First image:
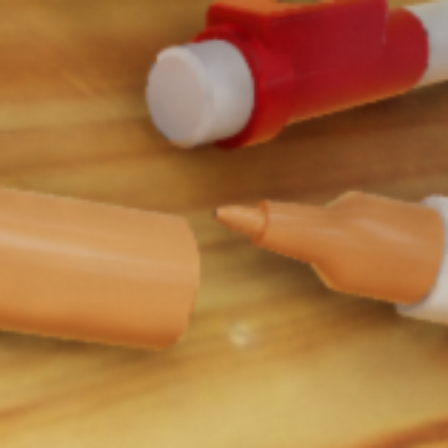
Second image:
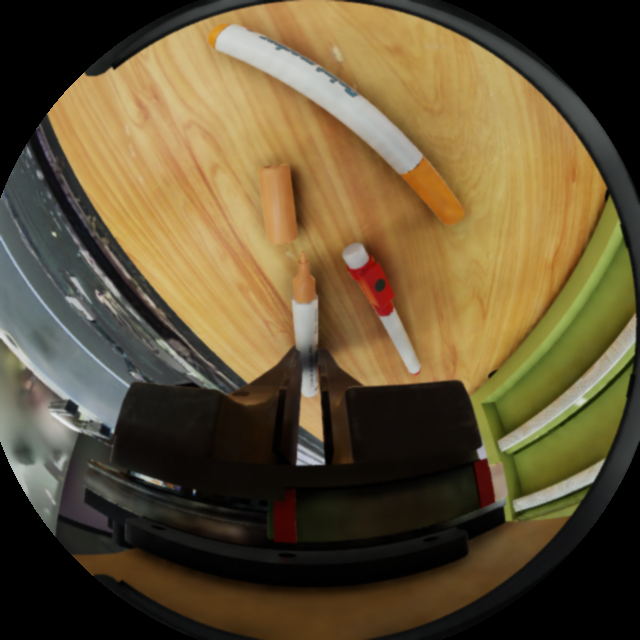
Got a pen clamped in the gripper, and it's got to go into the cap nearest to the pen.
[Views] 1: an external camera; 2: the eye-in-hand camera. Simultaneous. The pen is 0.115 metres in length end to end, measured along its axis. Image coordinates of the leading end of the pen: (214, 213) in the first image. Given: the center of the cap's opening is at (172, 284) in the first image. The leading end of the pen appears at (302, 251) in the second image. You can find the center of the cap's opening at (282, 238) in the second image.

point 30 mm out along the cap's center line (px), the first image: (423, 321)
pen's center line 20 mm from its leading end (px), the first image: (384, 249)
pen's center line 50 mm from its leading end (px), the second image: (306, 334)
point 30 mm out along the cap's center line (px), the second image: (291, 294)
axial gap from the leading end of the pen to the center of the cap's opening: 5.5 mm
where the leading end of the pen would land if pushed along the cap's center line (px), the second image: (301, 239)
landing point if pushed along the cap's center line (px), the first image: (165, 205)
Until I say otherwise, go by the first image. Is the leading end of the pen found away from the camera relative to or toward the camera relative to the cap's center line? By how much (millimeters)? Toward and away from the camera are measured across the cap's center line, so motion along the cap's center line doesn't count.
away, 4.4 mm
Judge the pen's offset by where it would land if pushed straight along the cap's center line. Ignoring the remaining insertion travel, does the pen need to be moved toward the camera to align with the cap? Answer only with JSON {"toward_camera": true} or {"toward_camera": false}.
{"toward_camera": true}
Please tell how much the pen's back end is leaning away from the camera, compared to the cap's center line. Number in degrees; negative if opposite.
-3
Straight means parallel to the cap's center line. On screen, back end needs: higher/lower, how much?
Higher, 2°
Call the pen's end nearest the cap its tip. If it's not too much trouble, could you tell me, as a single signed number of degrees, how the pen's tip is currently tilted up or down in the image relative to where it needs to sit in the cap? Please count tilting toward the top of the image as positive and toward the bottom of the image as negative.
+2°
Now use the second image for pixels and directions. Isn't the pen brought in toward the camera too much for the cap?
Yes
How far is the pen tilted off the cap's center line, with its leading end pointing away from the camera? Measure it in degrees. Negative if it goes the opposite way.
0
